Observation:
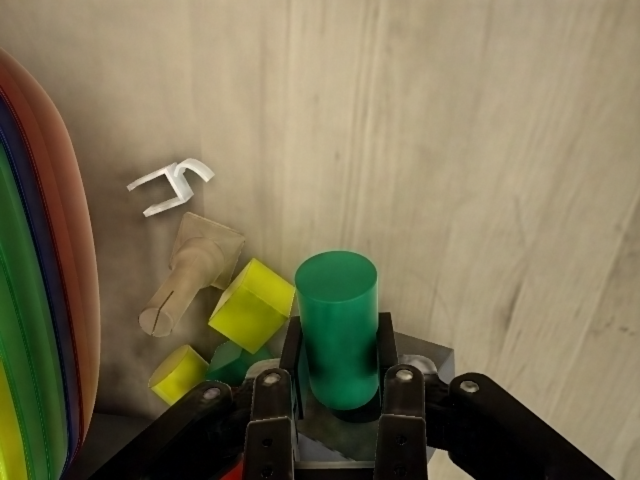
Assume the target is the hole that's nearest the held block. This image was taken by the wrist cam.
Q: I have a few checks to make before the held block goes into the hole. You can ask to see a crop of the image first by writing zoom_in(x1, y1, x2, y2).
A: zoom_in(220, 210, 490, 480)
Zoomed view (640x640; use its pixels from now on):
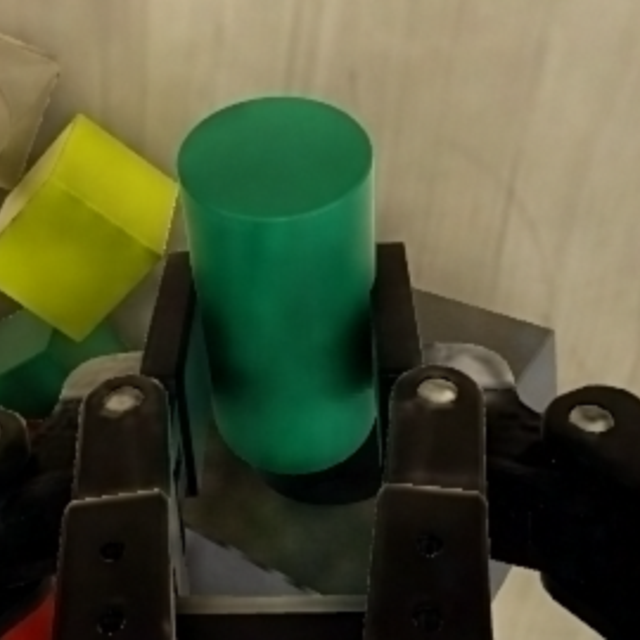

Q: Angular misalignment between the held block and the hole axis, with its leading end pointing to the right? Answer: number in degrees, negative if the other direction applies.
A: -3

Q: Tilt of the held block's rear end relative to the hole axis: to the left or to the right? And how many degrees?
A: Right, 3 deg

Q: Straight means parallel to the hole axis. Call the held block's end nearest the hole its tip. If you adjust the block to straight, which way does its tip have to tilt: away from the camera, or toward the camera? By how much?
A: Toward the camera, 11 degrees

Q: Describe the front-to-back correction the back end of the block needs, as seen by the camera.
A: Leaning away from the camera

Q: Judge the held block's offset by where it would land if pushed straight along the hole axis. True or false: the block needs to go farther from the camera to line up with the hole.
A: False
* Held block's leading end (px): [295, 403]
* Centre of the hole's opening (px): [333, 435]
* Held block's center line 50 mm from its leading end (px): [277, 198]
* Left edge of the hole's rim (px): [246, 447]
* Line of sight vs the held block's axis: 38 deg
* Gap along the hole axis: 4.4 mm
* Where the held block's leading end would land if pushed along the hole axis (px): [297, 421]
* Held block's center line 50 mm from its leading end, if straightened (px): [256, 168]
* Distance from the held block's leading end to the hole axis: 7.7 mm
